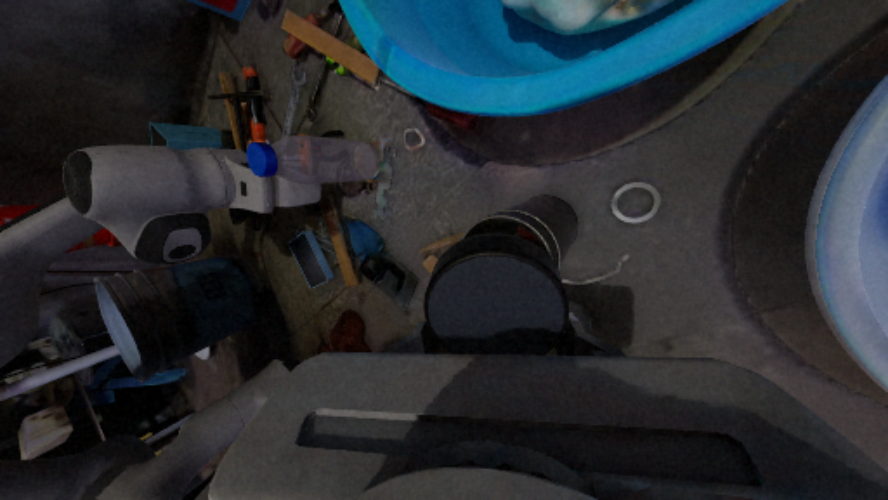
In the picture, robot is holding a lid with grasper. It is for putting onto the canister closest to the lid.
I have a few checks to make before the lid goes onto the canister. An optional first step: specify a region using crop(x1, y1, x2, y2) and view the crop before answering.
crop(370, 170, 630, 430)
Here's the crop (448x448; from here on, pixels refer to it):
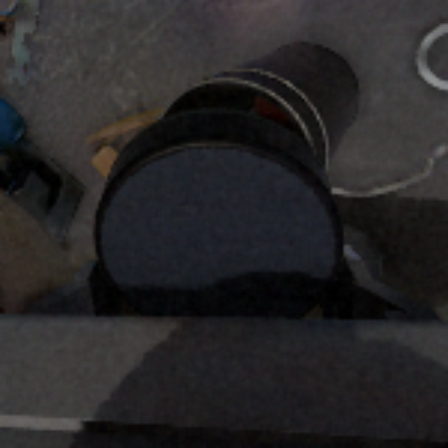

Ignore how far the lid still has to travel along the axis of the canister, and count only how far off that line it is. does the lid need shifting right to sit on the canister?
no

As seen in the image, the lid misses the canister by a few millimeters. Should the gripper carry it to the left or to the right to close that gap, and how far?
To the left, 11.8 mm

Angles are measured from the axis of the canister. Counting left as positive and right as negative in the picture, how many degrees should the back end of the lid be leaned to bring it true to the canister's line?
20.3°

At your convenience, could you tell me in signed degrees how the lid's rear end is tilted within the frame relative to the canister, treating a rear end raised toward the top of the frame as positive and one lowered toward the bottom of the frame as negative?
-6.9°

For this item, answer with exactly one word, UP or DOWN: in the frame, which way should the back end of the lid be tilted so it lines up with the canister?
UP

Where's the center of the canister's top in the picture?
(226, 163)

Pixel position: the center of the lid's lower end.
(213, 211)

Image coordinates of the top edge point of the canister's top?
(231, 77)

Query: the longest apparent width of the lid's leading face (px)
228 px

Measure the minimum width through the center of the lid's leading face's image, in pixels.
191 px

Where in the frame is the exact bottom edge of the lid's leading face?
(208, 298)

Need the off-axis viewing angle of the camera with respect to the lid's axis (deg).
32.5 deg

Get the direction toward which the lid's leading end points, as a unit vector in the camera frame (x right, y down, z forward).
[0.16, -0.40, 0.90]

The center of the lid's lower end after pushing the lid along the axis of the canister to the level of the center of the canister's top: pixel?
(250, 170)
